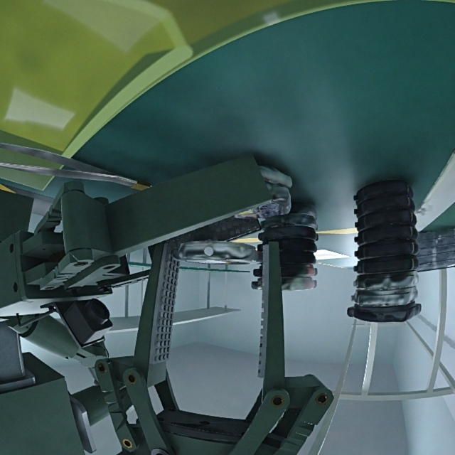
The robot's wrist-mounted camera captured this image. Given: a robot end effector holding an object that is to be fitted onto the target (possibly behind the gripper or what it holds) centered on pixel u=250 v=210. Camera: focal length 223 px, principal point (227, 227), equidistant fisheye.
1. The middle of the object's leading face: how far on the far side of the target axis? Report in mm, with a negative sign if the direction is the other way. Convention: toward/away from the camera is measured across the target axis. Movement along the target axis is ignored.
4.1

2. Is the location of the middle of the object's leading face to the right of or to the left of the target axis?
Left

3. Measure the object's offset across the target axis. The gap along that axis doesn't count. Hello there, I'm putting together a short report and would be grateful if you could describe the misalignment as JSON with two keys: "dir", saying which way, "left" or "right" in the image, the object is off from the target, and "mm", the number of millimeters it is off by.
{"dir": "left", "mm": 17.9}
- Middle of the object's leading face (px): (218, 246)
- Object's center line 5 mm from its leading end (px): (217, 254)
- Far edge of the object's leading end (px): (220, 250)
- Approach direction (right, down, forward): [0.02, -0.98, 0.21]
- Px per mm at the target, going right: 1.7
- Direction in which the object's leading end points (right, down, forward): [0.03, -0.98, 0.21]
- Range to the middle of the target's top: 12.8 cm
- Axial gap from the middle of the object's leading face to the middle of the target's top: 20.4 mm
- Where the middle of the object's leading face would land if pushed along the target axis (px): (219, 211)
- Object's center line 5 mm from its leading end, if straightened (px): (217, 254)
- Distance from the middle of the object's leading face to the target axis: 18.4 mm
